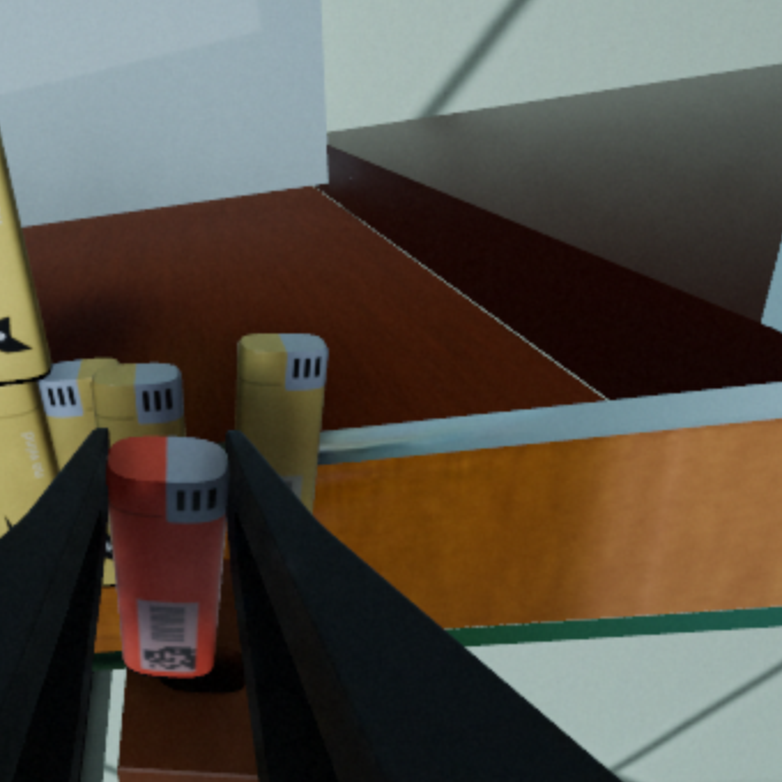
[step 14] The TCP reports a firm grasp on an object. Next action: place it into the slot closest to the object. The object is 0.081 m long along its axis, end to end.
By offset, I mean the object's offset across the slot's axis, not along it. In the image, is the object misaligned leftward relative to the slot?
Yes
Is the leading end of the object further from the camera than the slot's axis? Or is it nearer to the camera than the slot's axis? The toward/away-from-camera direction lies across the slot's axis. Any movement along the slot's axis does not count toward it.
Nearer
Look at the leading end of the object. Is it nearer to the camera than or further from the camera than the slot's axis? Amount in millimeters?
3.0 mm nearer
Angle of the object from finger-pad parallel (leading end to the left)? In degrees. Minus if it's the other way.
-1
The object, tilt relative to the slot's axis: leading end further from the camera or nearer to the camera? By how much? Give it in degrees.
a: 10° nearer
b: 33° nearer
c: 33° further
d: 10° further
d
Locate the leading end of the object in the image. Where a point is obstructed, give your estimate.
(168, 654)
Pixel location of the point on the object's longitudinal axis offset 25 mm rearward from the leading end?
(168, 606)
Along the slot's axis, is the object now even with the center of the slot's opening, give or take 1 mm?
No
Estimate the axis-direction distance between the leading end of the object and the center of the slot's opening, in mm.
10.0
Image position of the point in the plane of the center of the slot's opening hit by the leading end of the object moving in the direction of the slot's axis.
(169, 678)
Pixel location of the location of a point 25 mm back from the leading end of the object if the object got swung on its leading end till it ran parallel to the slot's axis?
(166, 587)
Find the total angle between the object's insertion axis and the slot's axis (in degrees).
10
